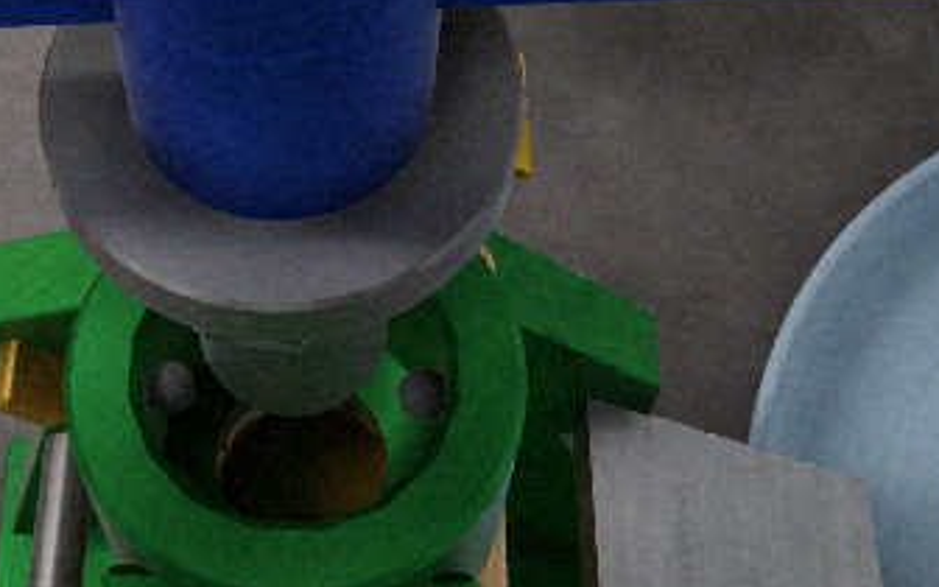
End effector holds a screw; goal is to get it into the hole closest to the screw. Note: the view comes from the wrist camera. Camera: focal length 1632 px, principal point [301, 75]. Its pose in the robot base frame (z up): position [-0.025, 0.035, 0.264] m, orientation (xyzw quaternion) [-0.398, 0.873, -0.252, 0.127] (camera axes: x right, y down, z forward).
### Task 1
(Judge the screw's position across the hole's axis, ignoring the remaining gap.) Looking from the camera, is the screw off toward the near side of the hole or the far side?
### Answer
Far side

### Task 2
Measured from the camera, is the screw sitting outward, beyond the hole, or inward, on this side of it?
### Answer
Outward

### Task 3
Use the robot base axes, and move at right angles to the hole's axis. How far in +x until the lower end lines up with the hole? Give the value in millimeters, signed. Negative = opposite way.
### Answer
-1.4

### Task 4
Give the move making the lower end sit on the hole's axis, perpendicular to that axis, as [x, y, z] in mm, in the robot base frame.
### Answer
[-1.4, 1.4, 0.0]

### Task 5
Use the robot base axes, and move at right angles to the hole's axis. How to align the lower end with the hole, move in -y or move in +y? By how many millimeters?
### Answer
+y, 1.4 mm

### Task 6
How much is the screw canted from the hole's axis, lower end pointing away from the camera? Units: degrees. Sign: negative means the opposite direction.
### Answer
0

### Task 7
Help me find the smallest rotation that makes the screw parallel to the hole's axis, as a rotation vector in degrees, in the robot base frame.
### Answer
[0, 0, 0]

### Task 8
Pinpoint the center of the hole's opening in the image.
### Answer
[293, 367]

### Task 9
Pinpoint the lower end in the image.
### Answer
[294, 336]

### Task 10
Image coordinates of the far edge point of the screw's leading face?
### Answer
[289, 253]

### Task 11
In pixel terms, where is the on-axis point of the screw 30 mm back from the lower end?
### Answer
[281, 89]

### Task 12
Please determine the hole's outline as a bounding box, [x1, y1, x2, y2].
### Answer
[138, 230, 448, 520]

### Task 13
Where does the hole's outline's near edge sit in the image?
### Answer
[303, 522]

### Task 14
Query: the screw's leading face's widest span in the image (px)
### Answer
185 px

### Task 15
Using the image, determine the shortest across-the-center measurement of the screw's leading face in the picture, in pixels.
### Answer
171 px

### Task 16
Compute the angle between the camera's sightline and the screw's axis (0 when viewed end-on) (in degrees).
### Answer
24 degrees

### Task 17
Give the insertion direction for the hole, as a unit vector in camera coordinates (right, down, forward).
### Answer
[0.02, 0.54, 0.84]

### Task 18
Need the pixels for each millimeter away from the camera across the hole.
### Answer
14.6

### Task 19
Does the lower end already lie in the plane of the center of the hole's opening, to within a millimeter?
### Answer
yes

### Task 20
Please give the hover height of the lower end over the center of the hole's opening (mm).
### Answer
0.3 mm

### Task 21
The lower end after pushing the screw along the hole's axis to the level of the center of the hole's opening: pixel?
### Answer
[294, 338]

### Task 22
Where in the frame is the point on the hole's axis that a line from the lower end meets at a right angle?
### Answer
[293, 365]
